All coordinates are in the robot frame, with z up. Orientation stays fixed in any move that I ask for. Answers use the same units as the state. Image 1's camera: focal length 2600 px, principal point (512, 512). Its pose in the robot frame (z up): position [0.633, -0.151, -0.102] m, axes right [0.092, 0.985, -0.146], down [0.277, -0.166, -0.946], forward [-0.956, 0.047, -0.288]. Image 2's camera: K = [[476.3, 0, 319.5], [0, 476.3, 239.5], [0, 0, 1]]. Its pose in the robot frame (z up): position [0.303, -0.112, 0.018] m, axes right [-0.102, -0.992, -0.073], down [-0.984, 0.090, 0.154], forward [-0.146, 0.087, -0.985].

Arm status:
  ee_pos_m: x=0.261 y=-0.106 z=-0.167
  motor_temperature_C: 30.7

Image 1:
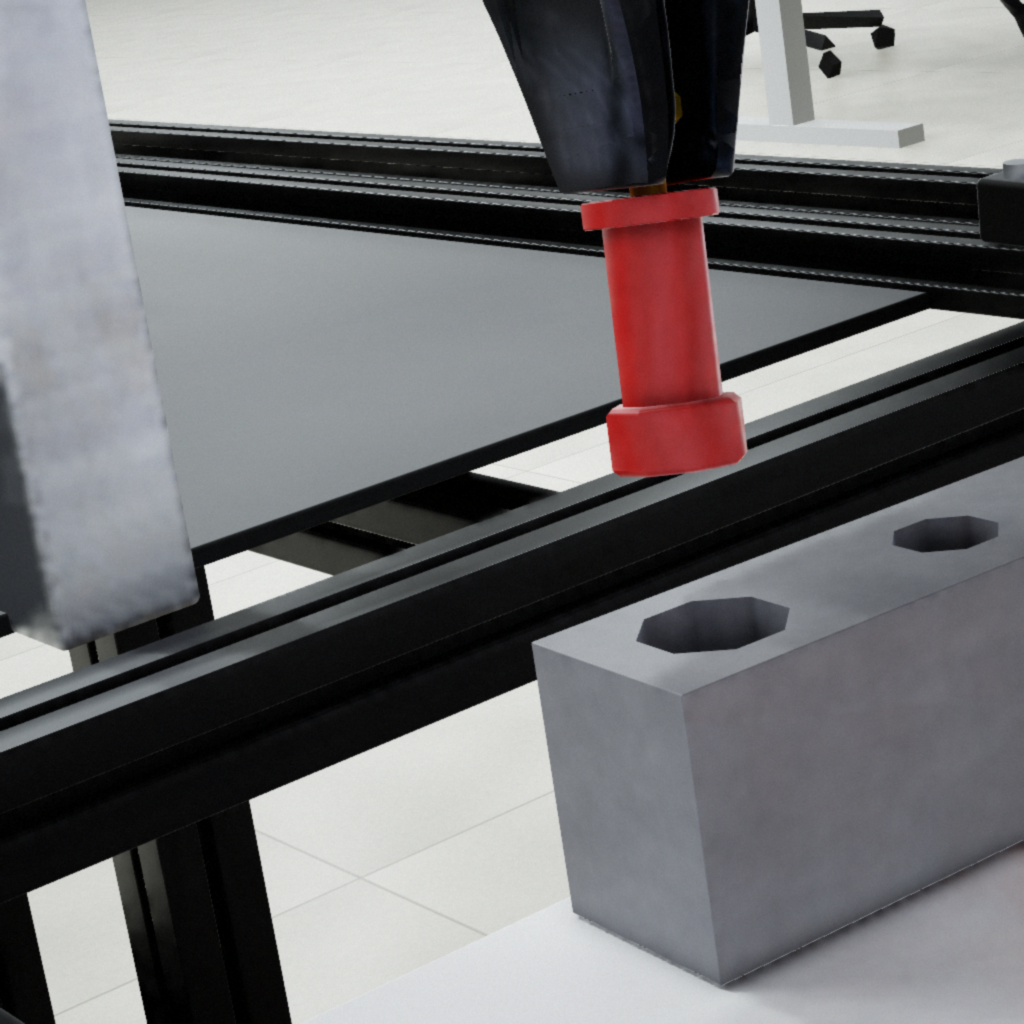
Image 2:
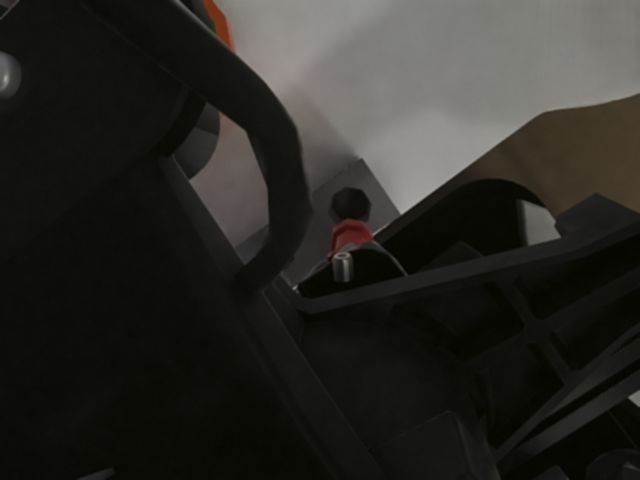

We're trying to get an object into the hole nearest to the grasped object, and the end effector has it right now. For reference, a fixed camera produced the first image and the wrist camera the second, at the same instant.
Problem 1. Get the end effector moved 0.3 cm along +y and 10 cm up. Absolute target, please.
x=0.261 y=-0.103 z=-0.067
